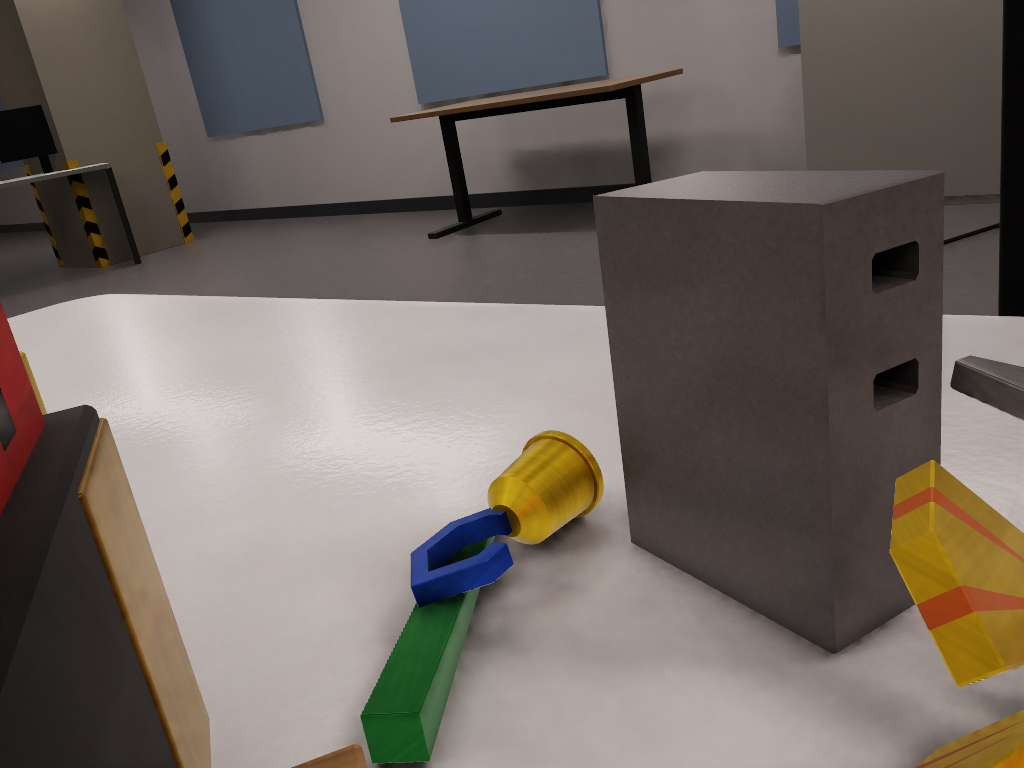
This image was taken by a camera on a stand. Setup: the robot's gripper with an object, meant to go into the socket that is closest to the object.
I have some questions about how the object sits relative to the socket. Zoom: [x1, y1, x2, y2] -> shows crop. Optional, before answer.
[824, 300, 1024, 500]
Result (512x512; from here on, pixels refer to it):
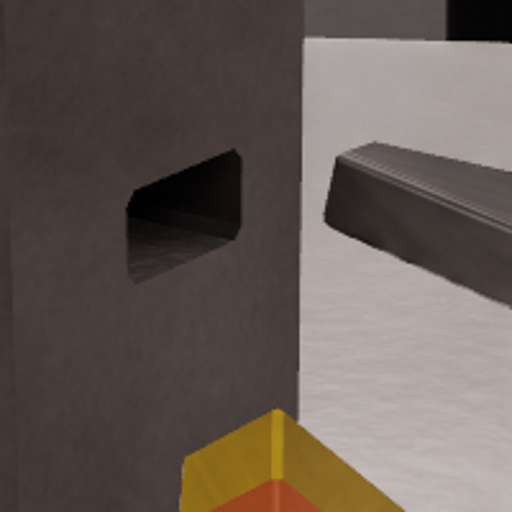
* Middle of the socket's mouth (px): (185, 216)
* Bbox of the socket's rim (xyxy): [126, 145, 242, 288]
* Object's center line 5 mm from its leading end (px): (423, 207)
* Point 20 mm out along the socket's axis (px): (503, 288)
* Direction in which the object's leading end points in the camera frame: [-0.57, -0.31, 0.76]
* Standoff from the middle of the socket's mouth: 8.2 mm
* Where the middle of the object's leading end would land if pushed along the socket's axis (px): (219, 157)
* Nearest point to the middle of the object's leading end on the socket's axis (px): (306, 243)
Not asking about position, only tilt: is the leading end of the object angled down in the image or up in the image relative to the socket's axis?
Up
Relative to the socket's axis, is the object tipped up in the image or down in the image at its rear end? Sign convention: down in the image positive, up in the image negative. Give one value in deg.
6
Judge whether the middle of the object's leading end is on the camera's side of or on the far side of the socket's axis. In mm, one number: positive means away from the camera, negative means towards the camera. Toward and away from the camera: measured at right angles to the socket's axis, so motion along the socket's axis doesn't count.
1.9
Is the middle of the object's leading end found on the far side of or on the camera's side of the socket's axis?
Far side
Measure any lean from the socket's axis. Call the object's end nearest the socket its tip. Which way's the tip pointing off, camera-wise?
Toward the camera.
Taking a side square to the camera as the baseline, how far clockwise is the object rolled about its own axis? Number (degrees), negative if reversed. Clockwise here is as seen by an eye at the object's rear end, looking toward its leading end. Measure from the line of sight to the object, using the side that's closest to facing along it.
-20
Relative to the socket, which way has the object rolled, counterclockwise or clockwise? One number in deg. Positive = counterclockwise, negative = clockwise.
-6
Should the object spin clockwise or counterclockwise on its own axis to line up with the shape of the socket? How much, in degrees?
6° counterclockwise
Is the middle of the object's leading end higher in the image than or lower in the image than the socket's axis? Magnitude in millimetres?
4.1 mm higher
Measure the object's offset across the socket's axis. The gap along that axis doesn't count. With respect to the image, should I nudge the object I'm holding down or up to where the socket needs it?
down
